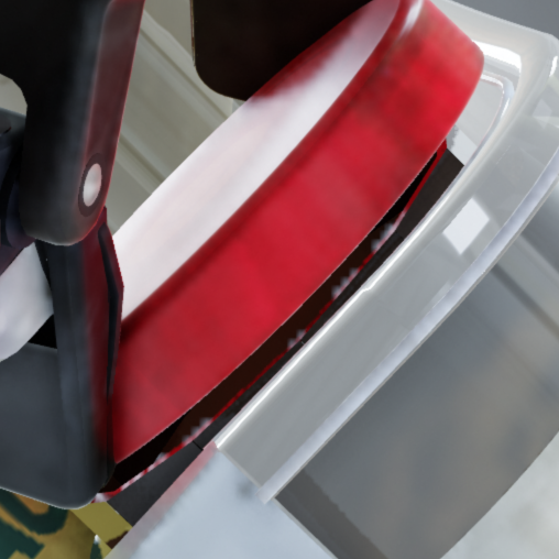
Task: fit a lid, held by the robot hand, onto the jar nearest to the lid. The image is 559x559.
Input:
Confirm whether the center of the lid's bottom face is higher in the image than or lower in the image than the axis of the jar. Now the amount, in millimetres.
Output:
higher, 4.3 mm
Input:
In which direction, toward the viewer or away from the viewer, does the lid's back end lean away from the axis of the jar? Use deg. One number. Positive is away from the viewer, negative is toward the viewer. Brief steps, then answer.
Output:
Leading end at [271, 265]
10 mm back along its center line: [204, 200]
If it were straight, that would be at [204, 200]
The difference has a component of 0.2 px away from the viewer
At about 1.37 px/mm, that's 0.2 / 1.37 = 0.1 mm
Its back end leans asin(0.1 / 10) = 1° that way, so its leading end points toward the viewer
Answer: +1
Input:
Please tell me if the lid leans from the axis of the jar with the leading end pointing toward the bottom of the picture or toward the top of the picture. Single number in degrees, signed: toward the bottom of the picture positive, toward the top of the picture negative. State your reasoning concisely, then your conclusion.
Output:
Leading end at [271, 265]
10 mm back along its center line: [204, 200]
If it were straight, that would be at [204, 200]
The difference has a component of 1.0 px toward the top of the picture
At about 9.46 px/mm, that's 1.0 / 9.46 = 0.1 mm
Its back end leans asin(0.1 / 10) = 1° that way, so its leading end points toward the bottom of the picture
Answer: +1
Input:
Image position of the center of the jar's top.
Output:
[255, 306]
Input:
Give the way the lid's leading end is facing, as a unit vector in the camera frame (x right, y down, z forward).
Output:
[0.70, 0.70, 0.15]
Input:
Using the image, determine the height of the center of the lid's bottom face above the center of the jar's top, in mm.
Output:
1.7 mm
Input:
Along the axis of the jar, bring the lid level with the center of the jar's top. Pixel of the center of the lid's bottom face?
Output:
[282, 276]
